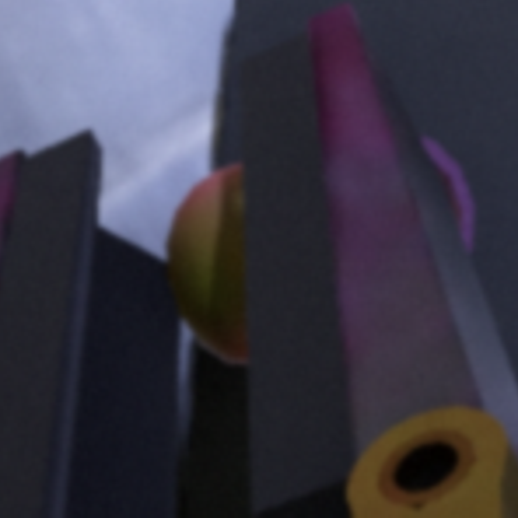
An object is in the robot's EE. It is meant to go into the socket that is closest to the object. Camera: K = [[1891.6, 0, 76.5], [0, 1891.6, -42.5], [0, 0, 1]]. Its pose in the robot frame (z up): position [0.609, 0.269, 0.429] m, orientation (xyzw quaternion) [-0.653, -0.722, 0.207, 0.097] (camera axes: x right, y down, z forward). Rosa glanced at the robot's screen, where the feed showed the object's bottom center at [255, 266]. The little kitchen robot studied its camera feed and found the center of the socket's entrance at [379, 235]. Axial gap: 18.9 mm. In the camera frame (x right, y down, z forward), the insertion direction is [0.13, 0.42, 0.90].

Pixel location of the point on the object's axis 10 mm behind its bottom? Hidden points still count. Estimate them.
[242, 241]

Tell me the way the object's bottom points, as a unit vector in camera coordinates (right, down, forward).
[0.21, 0.39, 0.90]

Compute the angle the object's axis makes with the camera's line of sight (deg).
15.5 deg

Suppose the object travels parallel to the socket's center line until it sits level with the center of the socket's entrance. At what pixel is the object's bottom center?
[263, 313]

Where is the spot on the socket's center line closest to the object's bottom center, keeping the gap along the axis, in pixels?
[382, 181]

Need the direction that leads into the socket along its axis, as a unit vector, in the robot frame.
[0.00, 0.00, -1.00]

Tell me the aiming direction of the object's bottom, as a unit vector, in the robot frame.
[-0.05, 0.08, -1.00]

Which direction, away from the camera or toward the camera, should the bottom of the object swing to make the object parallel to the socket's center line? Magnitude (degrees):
toward, 2.0 deg

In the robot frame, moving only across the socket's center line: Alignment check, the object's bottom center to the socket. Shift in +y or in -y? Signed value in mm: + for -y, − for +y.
-12

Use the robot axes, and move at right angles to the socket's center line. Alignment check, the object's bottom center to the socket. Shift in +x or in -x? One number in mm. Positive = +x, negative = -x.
-10

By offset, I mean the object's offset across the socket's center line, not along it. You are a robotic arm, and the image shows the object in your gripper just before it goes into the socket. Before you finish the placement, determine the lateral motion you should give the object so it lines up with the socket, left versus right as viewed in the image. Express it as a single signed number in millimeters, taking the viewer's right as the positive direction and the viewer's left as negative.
+13 mm

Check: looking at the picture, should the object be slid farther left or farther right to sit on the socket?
Farther right

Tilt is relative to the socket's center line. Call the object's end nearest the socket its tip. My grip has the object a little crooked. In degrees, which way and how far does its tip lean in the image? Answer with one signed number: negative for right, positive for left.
-4.7°

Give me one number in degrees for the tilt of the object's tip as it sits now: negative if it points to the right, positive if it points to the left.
-4.7°

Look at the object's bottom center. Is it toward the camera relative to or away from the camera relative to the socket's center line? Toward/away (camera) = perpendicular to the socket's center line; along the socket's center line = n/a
toward

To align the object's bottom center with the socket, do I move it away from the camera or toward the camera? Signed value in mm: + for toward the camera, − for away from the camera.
-8
